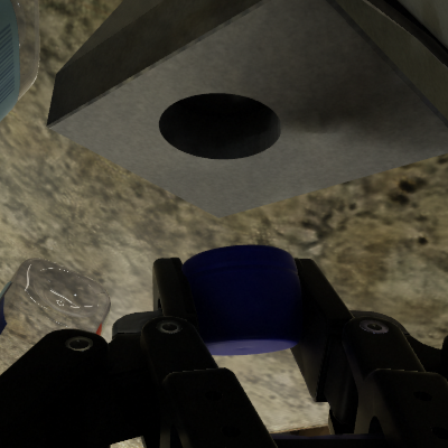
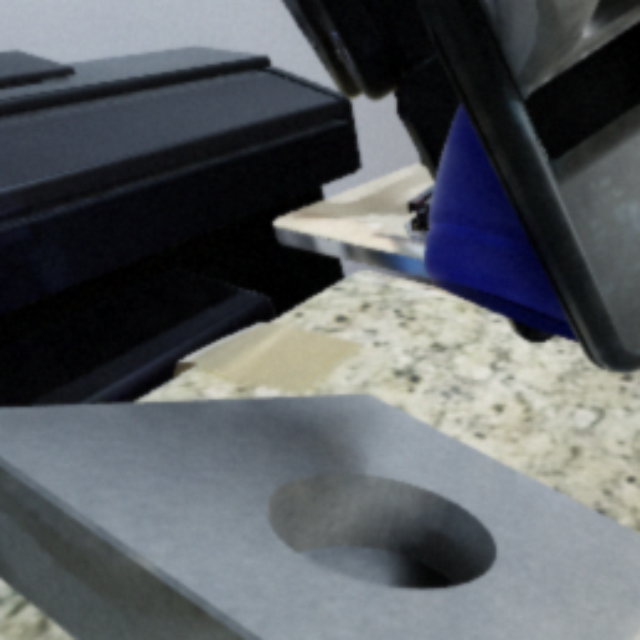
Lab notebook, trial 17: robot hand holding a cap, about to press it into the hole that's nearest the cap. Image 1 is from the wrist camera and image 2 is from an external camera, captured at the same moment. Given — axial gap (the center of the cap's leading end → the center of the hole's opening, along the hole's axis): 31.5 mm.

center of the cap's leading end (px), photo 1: (236, 260)
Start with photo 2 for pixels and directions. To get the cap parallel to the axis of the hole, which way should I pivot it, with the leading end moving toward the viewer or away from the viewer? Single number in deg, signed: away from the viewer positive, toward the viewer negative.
+9
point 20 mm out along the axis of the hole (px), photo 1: (213, 197)
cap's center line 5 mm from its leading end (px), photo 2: (538, 279)
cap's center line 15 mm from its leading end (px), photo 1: (241, 316)
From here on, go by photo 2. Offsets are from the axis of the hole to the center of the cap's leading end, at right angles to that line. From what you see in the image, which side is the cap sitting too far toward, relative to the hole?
The right
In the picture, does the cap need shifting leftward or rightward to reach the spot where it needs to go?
It needs shifting leftward.
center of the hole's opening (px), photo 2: (390, 524)
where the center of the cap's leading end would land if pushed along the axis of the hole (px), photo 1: (242, 156)
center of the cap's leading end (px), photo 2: (527, 318)
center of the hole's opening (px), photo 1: (219, 129)
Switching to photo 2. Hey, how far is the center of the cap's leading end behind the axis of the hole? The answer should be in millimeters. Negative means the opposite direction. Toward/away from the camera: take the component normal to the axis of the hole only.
+11
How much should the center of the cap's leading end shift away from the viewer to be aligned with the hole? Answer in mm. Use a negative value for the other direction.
-11
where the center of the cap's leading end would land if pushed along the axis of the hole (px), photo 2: (468, 513)
